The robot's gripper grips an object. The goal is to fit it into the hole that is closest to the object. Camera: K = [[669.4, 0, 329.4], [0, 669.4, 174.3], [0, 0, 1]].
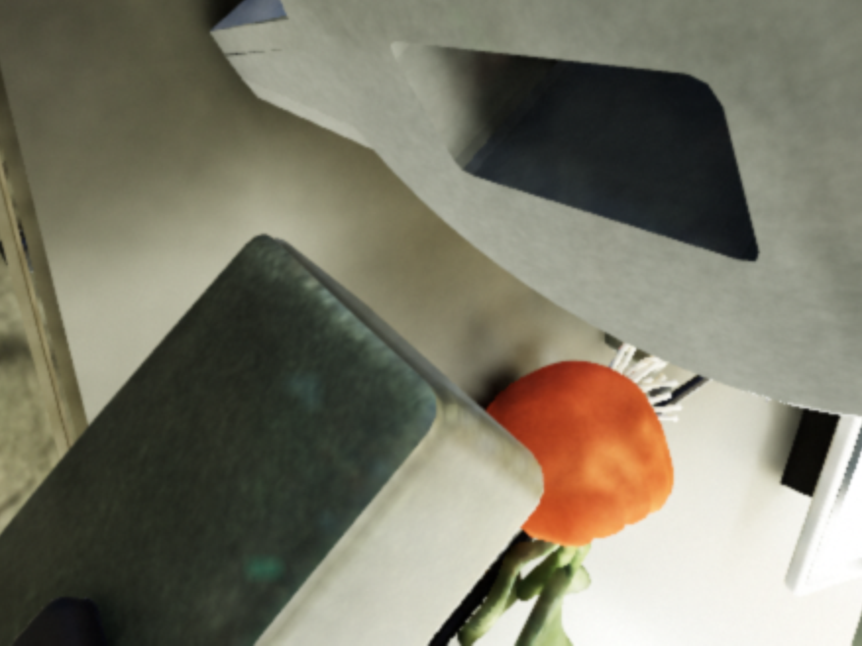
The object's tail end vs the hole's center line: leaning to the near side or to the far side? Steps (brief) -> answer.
If it were straight, the object would be seen about 81° from end-on
It's seen about 91° from end-on
Its tail end leans 91 - 81 = 10° to the far side, so its leading end points to the near side
=> Far side
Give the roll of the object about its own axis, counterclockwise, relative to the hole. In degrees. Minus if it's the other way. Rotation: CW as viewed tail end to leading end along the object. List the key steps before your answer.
Across its leading end, its midline runs from (316, 264) to (507, 426)
Matched to the hole, that would run from (318, 265) to (506, 425)
So it's rolled about 1° clockwise
=> -1
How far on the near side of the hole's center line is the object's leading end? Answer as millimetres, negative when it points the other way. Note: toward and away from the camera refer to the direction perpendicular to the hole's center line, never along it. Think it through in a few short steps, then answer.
Leading end at (394, 330), hole at (548, 138)
Gap along the axis ≈ 36.5 mm
Pushed straight in, it lands at (531, 167)
Its miss has a component of 32.7 px to the far side
Scale that way ≈ 3.0 px/mm
Offset = 32.7 / 3.0 = 10.9 mm
=> -10.9
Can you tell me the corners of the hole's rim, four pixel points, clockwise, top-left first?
(384, 39), (718, 77), (762, 267), (459, 171)
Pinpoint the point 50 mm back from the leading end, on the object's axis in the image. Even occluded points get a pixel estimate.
(183, 598)
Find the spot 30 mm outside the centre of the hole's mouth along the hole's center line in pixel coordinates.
(427, 282)
